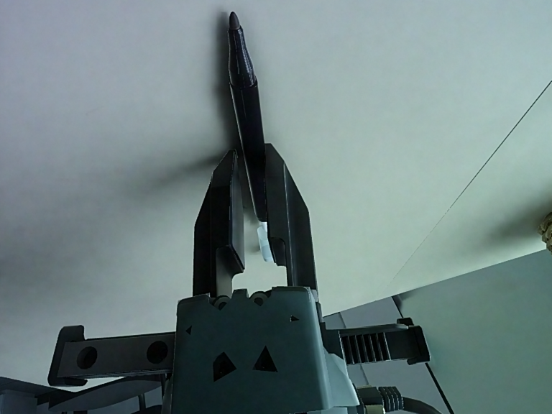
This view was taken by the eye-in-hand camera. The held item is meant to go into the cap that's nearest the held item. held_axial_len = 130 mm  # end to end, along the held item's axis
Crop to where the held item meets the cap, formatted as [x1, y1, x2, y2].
[220, 170, 320, 270]
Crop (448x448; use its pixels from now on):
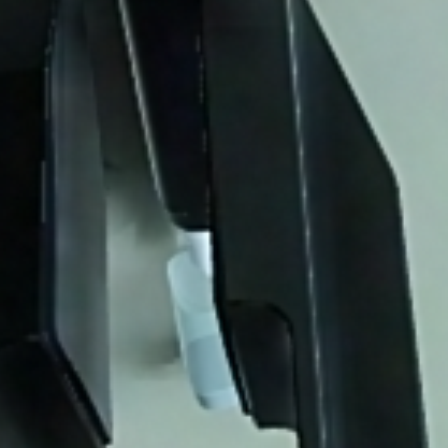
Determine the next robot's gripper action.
It's lined up and straight, so slide it straight in.
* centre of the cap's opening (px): (208, 277)
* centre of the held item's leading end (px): (209, 273)
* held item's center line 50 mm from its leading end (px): (173, 47)
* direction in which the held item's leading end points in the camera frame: [0.05, 0.56, 0.83]
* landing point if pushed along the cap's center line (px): (209, 275)
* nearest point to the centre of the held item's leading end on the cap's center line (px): (207, 276)
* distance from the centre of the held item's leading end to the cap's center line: 0 mm
